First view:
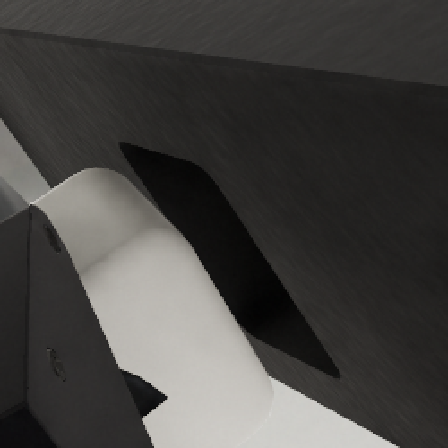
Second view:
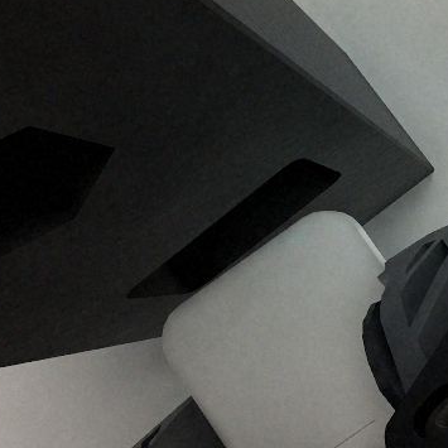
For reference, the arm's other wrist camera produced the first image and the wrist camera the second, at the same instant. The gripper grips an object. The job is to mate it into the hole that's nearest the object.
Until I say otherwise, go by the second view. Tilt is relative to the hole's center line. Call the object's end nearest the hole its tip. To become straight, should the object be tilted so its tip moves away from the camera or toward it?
It should be tilted so its tip moves away from the camera.
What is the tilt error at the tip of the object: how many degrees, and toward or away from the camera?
10° toward the camera
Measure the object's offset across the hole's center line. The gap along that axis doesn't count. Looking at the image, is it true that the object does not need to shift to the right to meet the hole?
No
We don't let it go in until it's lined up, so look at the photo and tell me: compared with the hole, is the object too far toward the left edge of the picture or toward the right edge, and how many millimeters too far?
Toward the left edge, 0.9 mm
